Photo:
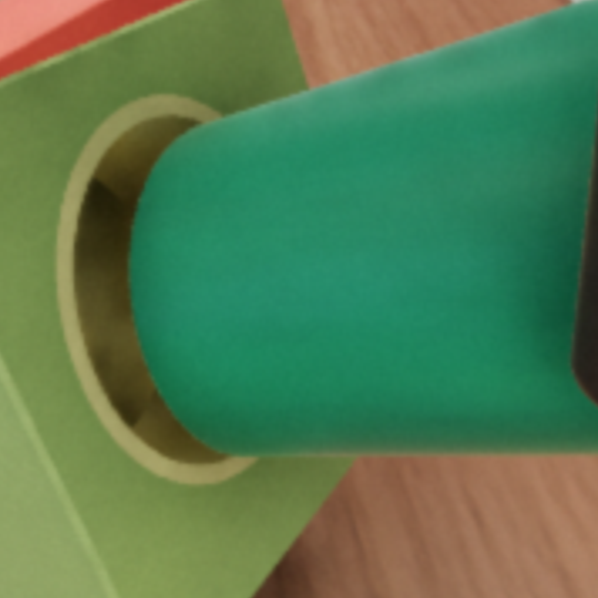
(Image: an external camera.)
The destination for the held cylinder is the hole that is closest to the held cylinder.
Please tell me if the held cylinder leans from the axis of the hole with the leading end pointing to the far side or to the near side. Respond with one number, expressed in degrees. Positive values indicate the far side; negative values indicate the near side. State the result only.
-0.8

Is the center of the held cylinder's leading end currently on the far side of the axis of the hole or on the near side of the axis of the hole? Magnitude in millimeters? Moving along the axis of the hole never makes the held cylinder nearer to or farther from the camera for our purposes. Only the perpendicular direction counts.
3 mm to the far side

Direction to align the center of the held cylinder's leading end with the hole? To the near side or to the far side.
Near side
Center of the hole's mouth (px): (200, 292)
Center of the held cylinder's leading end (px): (236, 292)
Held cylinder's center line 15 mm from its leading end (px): (388, 271)
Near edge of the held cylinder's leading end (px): (125, 308)
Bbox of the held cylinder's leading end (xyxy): [123, 125, 321, 455]
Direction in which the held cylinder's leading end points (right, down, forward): [-0.74, 0.02, 0.67]
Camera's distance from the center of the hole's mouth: 8.1 cm
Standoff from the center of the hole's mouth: 2 mm
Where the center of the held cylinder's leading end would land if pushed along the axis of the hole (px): (222, 294)
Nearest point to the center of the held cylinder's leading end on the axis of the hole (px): (214, 290)
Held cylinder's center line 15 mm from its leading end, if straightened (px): (387, 271)
